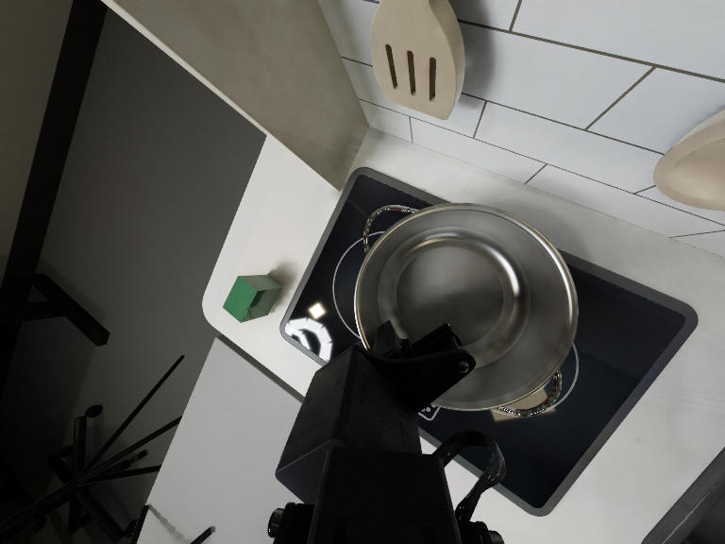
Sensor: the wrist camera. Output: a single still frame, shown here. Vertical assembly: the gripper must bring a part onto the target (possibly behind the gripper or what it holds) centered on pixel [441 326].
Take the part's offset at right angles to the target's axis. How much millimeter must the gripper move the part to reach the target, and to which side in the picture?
3.4 mm to the left
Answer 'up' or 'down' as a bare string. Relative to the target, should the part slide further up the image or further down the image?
down
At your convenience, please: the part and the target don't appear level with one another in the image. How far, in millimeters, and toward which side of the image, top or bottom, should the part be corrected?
Toward the bottom, 26.5 mm
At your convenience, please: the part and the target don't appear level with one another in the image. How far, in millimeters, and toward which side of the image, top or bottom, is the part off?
Toward the top, 26.5 mm
